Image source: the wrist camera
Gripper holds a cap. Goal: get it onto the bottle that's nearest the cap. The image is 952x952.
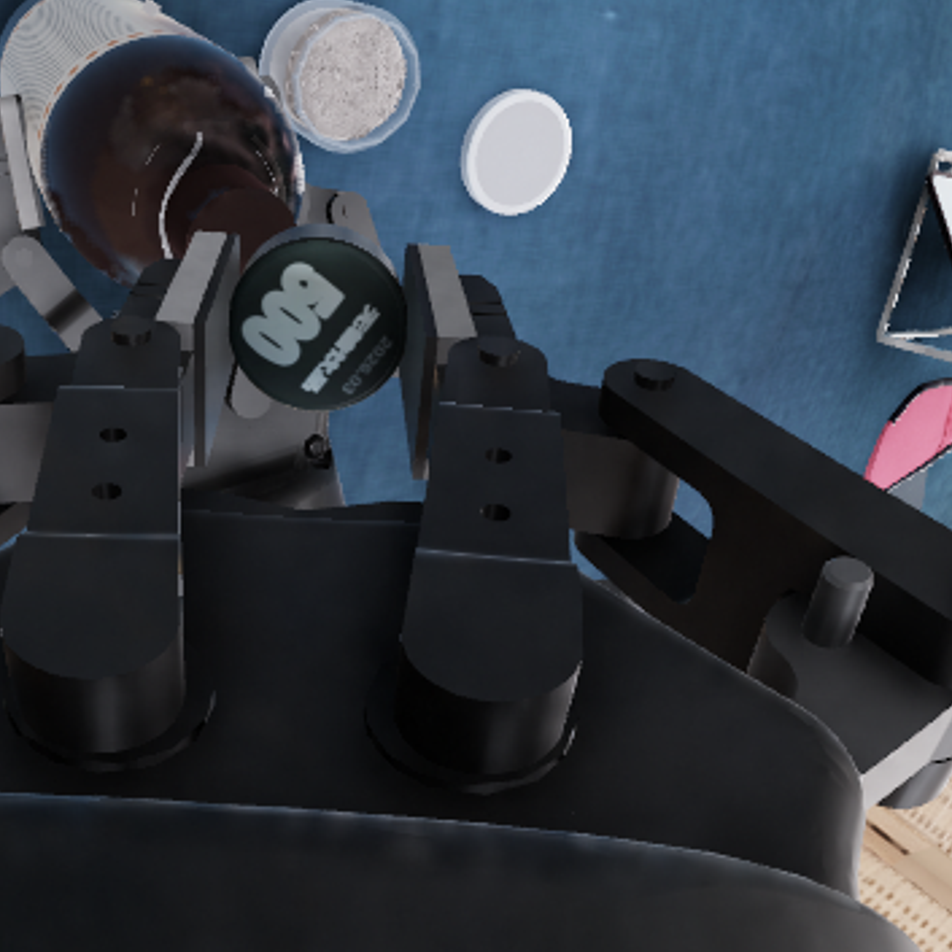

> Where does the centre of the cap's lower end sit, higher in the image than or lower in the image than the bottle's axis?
Higher
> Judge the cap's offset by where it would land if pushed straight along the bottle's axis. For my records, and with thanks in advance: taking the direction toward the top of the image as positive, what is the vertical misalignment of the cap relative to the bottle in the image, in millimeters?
+3 mm
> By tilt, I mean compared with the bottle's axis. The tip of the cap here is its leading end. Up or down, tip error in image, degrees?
Down 13°
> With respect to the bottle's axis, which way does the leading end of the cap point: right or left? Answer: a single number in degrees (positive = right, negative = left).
24
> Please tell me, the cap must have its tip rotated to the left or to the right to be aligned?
To the left.
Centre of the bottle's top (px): (242, 243)
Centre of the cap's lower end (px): (319, 304)
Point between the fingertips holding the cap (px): (318, 310)
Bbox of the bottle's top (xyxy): [185, 187, 297, 298]
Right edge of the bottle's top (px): (298, 234)
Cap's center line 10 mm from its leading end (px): (318, 319)
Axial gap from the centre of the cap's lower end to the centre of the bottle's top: 37 mm
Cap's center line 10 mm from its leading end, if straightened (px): (345, 329)
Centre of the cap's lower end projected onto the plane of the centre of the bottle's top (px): (244, 230)
